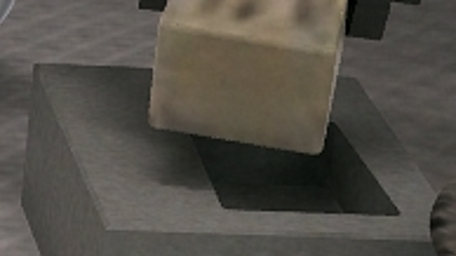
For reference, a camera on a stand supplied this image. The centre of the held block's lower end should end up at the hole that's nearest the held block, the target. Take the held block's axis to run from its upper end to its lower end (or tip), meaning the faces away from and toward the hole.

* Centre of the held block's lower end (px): (253, 71)
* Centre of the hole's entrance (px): (284, 163)
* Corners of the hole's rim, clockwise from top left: (173, 114), (340, 121), (402, 216), (223, 209)
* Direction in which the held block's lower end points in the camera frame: [-0.09, 0.82, 0.57]
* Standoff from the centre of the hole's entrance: 12.5 mm
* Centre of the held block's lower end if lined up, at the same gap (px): (293, 84)
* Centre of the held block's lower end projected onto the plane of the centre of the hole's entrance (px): (244, 150)
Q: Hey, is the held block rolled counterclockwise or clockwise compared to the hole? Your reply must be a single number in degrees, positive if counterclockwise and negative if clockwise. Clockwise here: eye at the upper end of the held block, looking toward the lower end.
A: -17
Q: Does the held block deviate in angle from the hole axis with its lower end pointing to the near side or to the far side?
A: Far side
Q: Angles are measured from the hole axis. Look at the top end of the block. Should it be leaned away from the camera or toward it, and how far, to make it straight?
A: Away from the camera, 13 degrees
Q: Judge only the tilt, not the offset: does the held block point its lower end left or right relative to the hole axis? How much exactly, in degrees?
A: 1 degree left
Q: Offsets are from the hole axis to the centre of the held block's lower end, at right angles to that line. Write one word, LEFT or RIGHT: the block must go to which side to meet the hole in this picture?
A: RIGHT
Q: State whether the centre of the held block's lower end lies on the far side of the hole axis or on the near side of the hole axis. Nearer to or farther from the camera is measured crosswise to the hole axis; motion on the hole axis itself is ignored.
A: Far side
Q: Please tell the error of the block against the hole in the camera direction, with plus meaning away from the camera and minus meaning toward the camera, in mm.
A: +4.1 mm
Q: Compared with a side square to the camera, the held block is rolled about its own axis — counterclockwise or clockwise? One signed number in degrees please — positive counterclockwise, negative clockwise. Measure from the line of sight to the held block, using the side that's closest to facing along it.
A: -4
